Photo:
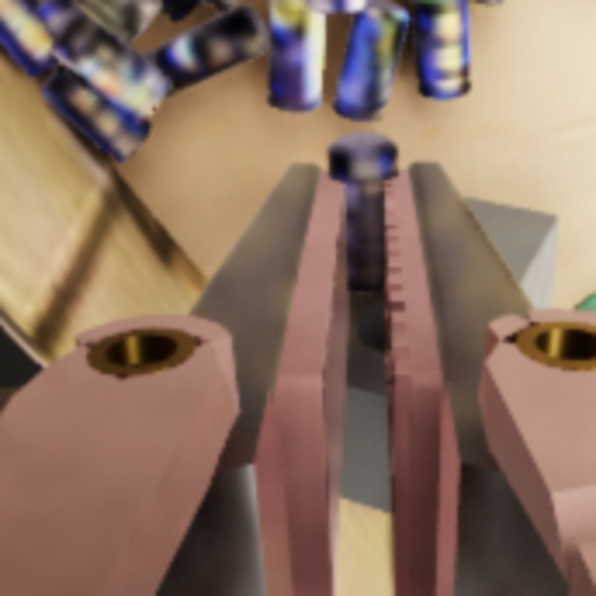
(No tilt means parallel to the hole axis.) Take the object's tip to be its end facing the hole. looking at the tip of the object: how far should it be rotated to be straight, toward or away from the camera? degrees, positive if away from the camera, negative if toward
+9°
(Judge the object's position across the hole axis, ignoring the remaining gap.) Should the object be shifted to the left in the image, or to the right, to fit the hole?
It should be shifted to the right.
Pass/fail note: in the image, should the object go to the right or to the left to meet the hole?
To the right
